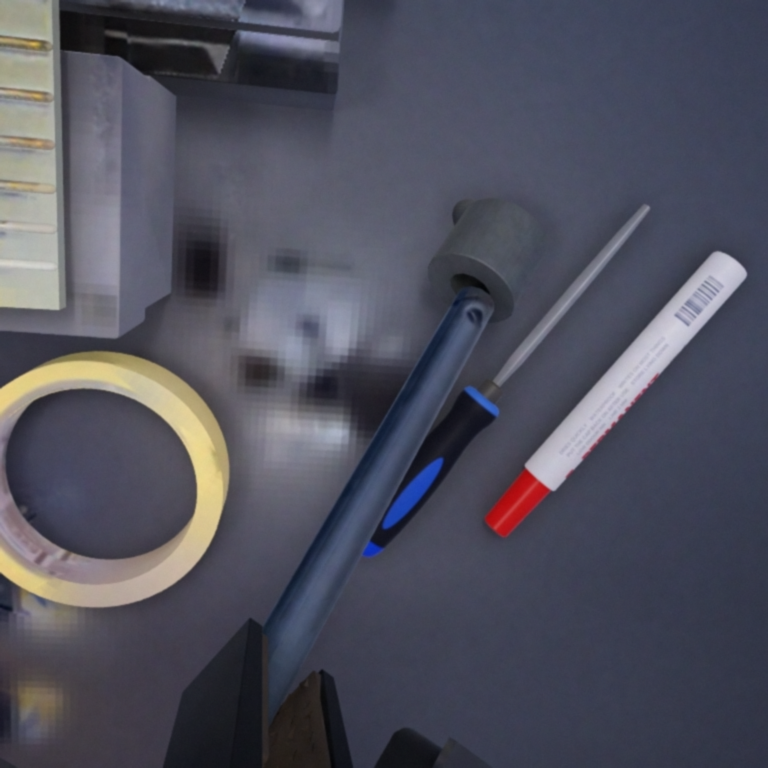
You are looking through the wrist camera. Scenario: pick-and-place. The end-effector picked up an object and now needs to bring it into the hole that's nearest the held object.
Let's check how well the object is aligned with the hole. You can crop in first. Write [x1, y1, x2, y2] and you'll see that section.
[380, 220, 570, 410]
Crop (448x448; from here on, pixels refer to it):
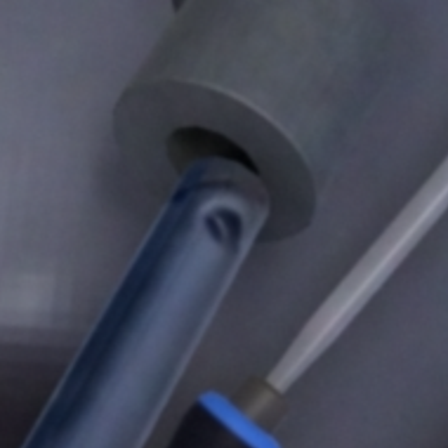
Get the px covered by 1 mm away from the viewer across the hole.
3.9
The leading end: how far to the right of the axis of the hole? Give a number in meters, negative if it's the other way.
+0.0040
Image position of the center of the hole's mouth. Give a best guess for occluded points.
(212, 164)
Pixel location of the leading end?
(226, 192)
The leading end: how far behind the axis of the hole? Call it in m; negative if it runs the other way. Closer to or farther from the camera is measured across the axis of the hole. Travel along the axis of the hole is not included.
+0.0027
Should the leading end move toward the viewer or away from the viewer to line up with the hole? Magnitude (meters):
0.0027 m toward
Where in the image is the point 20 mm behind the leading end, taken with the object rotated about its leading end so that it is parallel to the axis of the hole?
(165, 289)
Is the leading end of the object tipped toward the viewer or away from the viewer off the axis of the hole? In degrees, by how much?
7° away
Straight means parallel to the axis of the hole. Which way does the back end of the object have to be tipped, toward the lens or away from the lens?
Away from the lens
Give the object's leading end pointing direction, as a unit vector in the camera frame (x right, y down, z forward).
[0.44, -0.72, 0.54]
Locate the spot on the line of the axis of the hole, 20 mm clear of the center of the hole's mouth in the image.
(151, 261)
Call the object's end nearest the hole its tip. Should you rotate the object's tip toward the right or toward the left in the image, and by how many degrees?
Toward the right, 2°
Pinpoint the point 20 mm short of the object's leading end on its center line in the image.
(174, 283)
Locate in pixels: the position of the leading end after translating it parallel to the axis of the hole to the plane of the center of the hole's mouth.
(229, 187)
